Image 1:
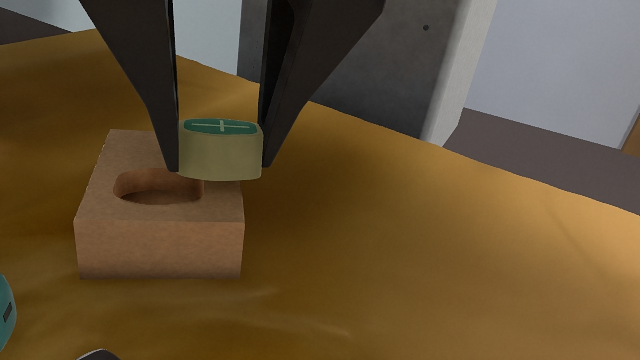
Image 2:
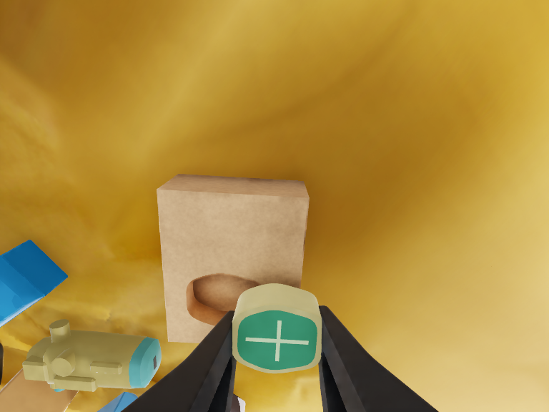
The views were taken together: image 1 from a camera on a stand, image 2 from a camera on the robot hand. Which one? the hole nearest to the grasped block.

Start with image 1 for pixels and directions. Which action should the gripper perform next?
Tilt the grasped block's back end 10 degrees to the near side, pivoting on its leading end. Move the grasped block 20.5 mm left. Then guide it straight in.
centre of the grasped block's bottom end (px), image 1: (218, 168)
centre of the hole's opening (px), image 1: (159, 185)
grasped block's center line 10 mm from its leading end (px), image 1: (220, 142)
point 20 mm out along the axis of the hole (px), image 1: (159, 135)
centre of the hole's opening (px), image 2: (225, 301)
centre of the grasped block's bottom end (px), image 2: (276, 314)
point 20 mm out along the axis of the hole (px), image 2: (215, 339)
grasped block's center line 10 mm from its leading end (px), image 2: (277, 329)
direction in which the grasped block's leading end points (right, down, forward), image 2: [0.01, -0.15, 0.99]
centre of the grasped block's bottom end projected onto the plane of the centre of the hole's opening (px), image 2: (276, 302)
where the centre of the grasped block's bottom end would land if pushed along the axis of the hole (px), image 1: (217, 186)
